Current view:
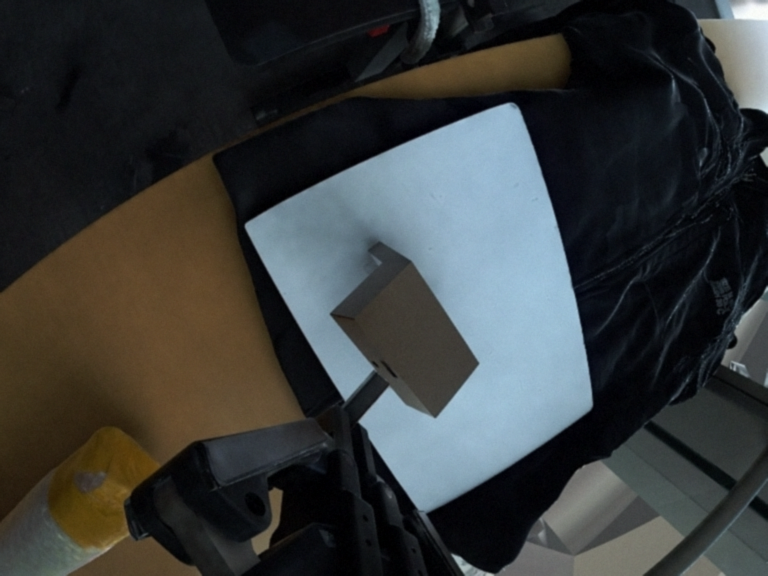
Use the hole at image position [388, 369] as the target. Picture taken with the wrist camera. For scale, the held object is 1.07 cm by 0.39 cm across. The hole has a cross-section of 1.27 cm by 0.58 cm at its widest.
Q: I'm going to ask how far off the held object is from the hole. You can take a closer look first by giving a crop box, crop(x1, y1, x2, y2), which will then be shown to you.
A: crop(310, 330, 410, 430)
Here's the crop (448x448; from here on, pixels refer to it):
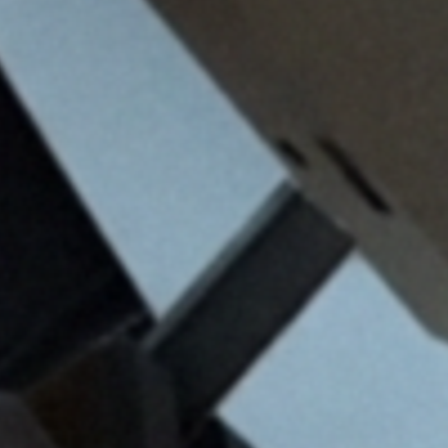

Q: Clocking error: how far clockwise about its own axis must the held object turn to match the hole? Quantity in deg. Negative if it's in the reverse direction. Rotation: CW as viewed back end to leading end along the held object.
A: 32

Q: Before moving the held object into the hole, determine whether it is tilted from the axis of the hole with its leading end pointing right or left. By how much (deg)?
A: Left, 2°

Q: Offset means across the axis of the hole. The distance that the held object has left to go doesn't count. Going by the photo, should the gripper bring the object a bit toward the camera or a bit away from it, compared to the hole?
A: A bit away from the camera, 5 mm.

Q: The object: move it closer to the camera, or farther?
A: Farther
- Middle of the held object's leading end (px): (325, 208)
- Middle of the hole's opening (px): (353, 175)
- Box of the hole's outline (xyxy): [307, 132, 398, 218]
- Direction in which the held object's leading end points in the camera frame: [0.63, -0.67, 0.39]
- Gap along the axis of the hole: 6 mm
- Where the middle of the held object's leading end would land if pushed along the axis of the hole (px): (361, 168)
